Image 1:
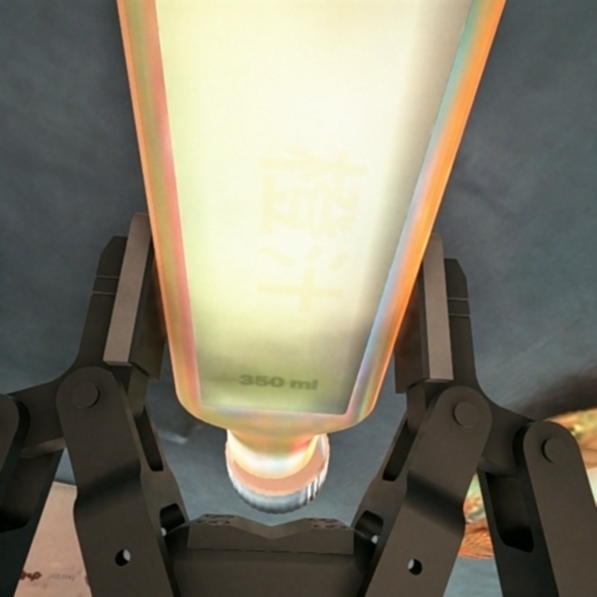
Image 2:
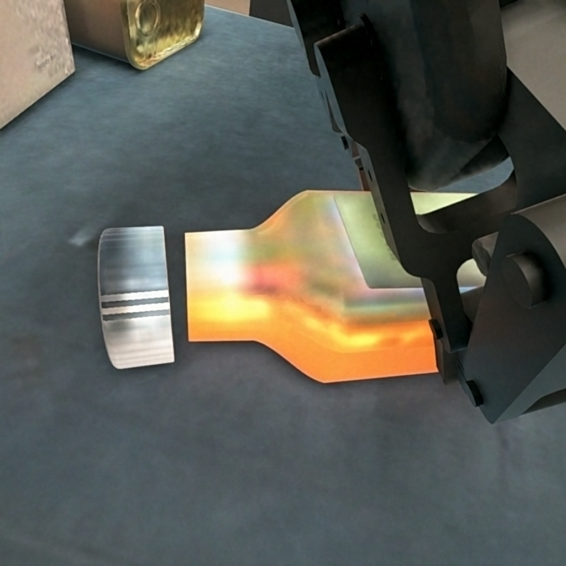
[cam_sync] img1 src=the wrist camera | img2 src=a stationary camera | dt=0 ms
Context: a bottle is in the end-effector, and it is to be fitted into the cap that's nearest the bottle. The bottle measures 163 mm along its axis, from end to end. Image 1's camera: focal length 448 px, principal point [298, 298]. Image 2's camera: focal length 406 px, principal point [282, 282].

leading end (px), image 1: [272, 437]
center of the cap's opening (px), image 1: [277, 444]
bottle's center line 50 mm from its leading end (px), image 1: [280, 348]
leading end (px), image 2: [186, 287]
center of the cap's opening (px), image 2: [168, 293]
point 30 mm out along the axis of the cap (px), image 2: [265, 285]
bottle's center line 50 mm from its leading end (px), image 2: [339, 281]
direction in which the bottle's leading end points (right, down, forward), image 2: [-0.97, 0.03, -0.23]
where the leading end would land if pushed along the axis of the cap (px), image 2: [168, 288]
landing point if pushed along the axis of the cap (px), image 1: [272, 445]
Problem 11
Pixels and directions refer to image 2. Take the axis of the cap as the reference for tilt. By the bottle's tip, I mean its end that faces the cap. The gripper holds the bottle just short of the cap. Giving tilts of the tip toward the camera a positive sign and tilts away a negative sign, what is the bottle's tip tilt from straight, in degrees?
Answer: -2°
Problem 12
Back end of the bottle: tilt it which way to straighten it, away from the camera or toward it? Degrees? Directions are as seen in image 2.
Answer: Away from the camera, 2°
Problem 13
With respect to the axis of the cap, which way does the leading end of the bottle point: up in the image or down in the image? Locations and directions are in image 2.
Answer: up
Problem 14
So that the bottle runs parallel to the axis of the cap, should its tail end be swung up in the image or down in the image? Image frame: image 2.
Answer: up
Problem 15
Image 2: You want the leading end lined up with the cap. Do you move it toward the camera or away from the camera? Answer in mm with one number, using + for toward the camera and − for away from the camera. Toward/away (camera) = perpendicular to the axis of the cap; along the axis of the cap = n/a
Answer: +1.0
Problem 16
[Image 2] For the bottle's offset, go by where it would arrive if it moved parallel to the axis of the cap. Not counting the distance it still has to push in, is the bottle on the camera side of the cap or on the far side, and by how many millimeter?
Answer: On the far side, 1.0 mm.
